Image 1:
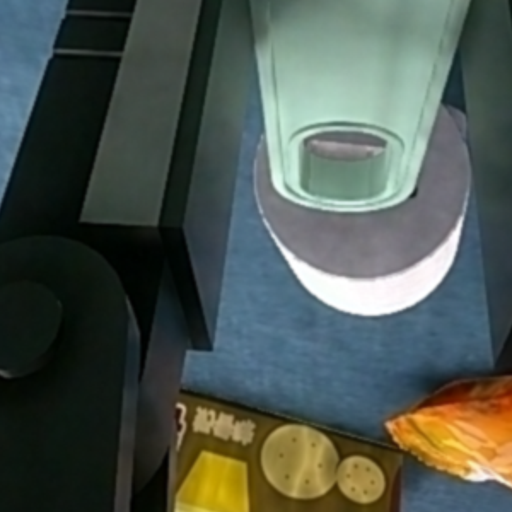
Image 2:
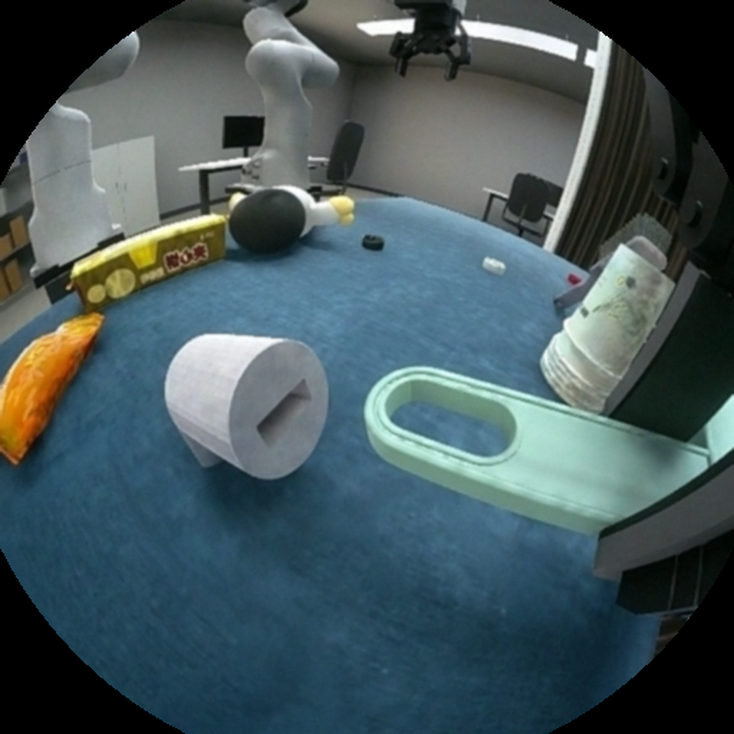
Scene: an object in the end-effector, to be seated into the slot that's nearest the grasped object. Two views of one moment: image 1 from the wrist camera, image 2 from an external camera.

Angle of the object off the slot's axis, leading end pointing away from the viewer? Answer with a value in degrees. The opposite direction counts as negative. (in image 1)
-5
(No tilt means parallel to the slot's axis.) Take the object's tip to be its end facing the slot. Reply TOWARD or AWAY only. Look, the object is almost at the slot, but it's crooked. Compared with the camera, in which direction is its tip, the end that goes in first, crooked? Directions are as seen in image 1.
TOWARD
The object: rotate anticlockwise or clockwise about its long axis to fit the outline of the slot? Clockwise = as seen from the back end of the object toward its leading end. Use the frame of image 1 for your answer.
Clockwise
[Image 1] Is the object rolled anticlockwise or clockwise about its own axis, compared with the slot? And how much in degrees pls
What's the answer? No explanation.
Anticlockwise, 6°
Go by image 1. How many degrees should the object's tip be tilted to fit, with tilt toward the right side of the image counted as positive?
7°
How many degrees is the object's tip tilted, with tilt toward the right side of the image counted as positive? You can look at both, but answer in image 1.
-7°
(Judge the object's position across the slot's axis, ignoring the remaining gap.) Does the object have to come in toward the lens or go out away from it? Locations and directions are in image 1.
out
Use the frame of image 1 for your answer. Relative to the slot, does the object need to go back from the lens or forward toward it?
Back from the lens, 12.0 mm.
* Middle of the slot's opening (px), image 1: (360, 168)
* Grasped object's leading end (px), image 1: (341, 189)
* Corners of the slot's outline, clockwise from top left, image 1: (307, 139), (421, 152), (416, 198), (300, 184)
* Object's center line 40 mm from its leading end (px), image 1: (353, 56)
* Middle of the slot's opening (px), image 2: (286, 412)
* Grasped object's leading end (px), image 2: (373, 398)
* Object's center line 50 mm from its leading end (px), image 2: (612, 479)
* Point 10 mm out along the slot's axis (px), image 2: (313, 420)
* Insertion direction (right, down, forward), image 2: [-0.88, -0.12, 0.47]
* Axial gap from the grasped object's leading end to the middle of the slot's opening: 30.3 mm
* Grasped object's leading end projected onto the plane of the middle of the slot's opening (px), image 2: (270, 377)
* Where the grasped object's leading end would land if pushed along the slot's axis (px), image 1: (353, 234)
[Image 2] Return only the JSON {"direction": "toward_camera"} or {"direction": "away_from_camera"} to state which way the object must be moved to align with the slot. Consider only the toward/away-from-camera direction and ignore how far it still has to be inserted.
{"direction": "away_from_camera"}
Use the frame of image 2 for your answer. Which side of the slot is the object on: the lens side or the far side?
the lens side
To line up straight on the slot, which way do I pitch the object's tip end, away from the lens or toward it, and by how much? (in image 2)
Away from the lens, 2°
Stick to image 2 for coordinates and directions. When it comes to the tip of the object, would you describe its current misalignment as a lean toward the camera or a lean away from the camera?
Toward
